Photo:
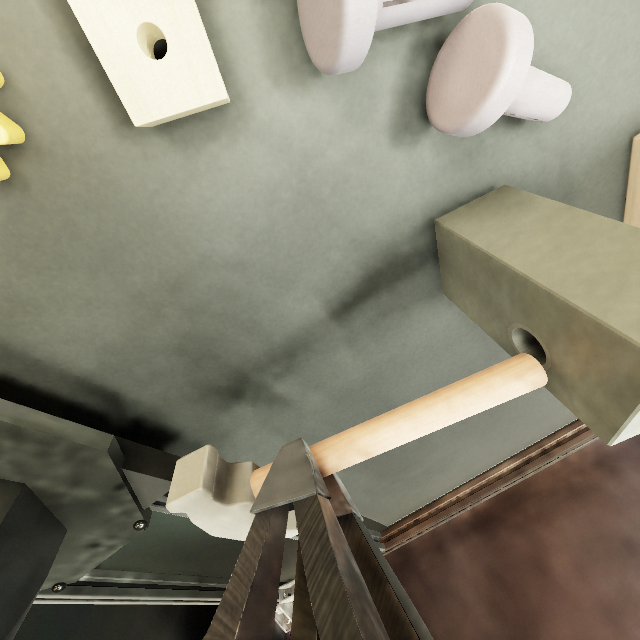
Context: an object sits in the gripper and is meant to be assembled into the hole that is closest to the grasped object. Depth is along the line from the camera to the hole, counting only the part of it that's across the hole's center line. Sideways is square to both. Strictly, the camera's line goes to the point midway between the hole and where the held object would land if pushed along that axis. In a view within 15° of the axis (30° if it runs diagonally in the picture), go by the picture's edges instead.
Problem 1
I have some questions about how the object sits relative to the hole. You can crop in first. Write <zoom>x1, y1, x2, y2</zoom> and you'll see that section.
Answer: <zoom>420, 280, 640, 500</zoom>
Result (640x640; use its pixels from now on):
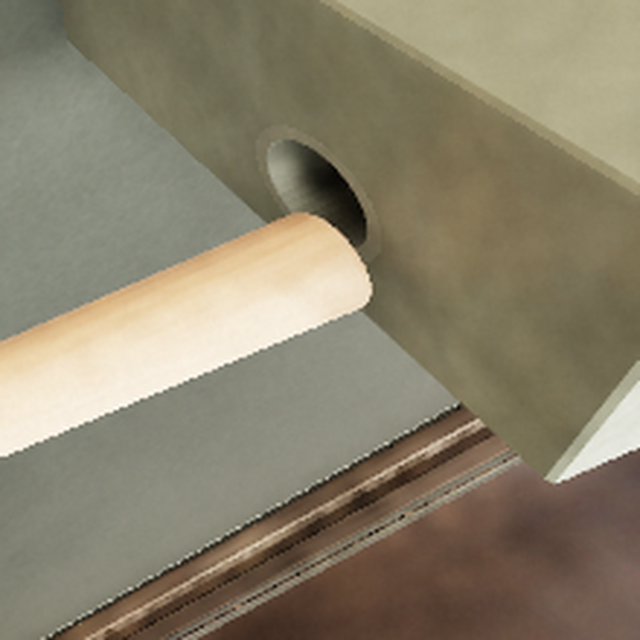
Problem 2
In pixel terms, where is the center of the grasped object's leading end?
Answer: [337, 254]
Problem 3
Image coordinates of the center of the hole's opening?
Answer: [314, 193]
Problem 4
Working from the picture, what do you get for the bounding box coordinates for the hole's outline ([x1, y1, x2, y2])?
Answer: [266, 138, 367, 249]
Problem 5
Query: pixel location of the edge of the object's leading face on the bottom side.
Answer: [372, 301]
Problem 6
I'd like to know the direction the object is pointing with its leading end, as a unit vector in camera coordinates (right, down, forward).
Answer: [0.88, -0.45, -0.15]
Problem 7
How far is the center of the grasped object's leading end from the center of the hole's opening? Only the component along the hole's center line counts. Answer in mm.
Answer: 5.0 mm
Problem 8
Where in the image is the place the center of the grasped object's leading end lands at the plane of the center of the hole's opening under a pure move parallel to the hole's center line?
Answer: [372, 238]
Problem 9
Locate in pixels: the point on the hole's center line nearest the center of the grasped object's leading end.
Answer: [281, 209]
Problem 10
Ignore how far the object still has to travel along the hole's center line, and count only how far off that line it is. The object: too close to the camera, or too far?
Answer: Too close
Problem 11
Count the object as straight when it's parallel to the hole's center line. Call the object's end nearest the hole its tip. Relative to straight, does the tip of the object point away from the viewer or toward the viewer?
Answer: toward
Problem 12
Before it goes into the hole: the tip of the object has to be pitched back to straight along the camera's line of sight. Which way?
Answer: Away from the lens
